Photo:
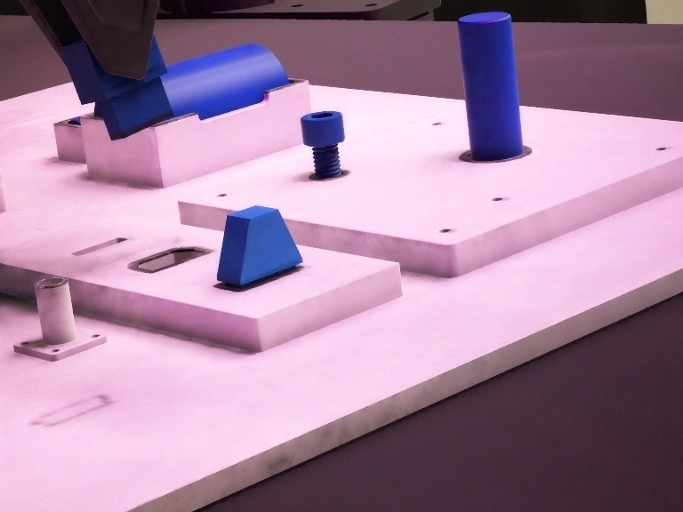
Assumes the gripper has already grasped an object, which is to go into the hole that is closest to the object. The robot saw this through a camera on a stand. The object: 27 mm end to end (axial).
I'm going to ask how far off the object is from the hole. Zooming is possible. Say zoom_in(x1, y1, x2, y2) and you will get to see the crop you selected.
zoom_in(0, 40, 300, 340)
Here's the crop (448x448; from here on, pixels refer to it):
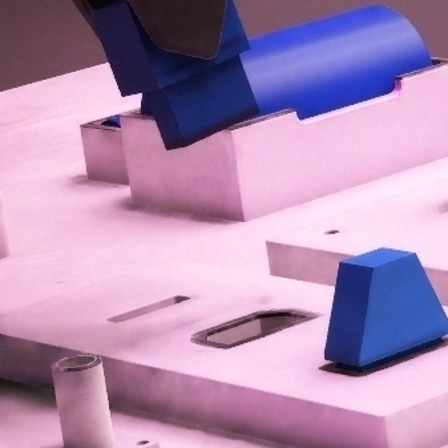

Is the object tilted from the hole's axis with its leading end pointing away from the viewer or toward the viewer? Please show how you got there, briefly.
Leading end at [208, 132]
10 mm back along its center line: [188, 78]
If it were straight, that would be at [200, 76]
The difference has a component of 1.0 px away from the viewer
At about 1.1 px/mm, that's 1.0 / 1.1 = 0.9 mm
Its tail end leans asin(0.9 / 10) = 5° that way, so its leading end points toward the viewer
Final answer: Toward

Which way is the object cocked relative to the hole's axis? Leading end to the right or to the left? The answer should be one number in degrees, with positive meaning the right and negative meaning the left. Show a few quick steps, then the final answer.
Leading end at [208, 132]
10 mm back along its center line: [188, 78]
If it were straight, that would be at [200, 76]
The difference has a component of 12.3 px to the left
At about 5.81 px/mm, that's 12.3 / 5.81 = 2.1 mm
Its tail end leans asin(2.1 / 10) = 12° that way, so its leading end points to the right
Final answer: 12

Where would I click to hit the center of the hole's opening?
[251, 326]

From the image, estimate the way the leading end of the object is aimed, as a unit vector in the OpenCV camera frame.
[0.33, 0.92, 0.20]

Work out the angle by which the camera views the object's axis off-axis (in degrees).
83°

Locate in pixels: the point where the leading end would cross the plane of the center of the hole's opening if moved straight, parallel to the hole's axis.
[236, 327]

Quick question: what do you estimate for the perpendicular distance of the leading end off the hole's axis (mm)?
2.7 mm
